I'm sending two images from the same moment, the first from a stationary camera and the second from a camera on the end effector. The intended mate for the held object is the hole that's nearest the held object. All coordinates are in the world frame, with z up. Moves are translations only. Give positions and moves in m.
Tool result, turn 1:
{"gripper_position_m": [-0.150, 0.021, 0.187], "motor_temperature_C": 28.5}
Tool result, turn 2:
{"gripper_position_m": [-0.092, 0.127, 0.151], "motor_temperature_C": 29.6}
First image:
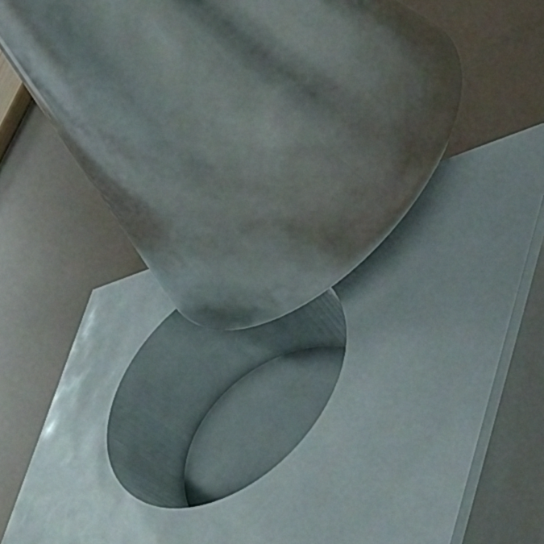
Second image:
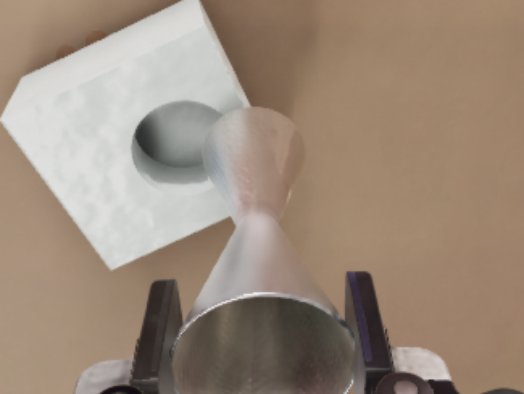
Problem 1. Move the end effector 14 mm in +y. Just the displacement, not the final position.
[0.000, 0.014, 0.000]
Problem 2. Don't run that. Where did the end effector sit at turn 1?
[-0.150, 0.021, 0.187]
